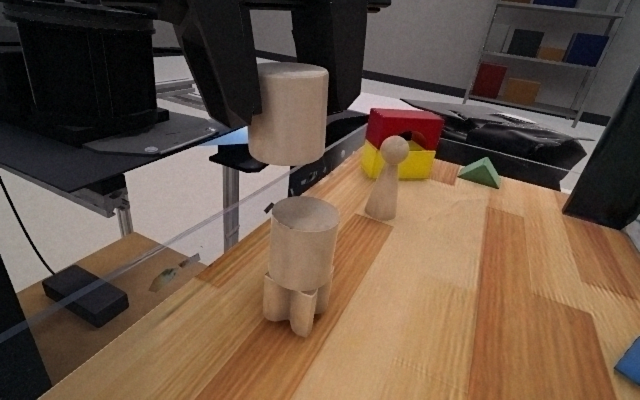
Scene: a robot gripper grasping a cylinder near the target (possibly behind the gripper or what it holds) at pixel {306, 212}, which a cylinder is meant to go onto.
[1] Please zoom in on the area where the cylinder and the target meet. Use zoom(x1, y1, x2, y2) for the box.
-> zoom(120, 20, 410, 310)
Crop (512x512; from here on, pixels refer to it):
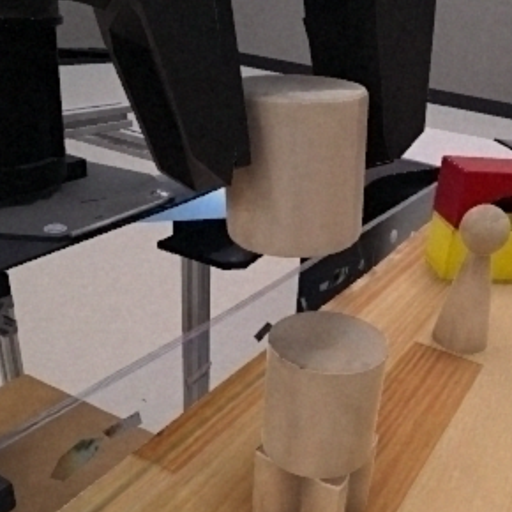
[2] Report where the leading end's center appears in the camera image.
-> (295, 233)
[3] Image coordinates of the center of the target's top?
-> (329, 339)
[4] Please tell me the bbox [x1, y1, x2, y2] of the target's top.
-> [267, 310, 389, 373]
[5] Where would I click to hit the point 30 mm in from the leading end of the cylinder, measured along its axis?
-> (294, 88)
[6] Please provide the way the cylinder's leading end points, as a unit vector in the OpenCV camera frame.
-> [-0.04, 0.87, 0.49]
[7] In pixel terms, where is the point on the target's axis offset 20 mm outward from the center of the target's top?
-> (338, 261)
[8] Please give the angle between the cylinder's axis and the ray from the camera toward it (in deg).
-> 68 degrees
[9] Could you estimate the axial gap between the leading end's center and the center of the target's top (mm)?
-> 25 mm
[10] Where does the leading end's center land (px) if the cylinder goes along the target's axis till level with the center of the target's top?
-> (287, 330)
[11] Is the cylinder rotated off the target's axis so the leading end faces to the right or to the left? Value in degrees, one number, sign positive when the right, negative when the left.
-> 4
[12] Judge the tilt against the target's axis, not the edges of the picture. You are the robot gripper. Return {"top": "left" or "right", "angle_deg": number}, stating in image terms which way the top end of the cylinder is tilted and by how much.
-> {"top": "left", "angle_deg": 4}
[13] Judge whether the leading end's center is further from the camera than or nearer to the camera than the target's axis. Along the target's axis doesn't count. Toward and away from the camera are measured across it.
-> Further
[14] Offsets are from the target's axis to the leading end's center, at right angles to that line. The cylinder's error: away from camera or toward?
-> Away from the camera.
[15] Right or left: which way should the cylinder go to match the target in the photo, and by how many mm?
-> Right, 10 mm
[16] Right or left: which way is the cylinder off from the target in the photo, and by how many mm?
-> Left, 10 mm
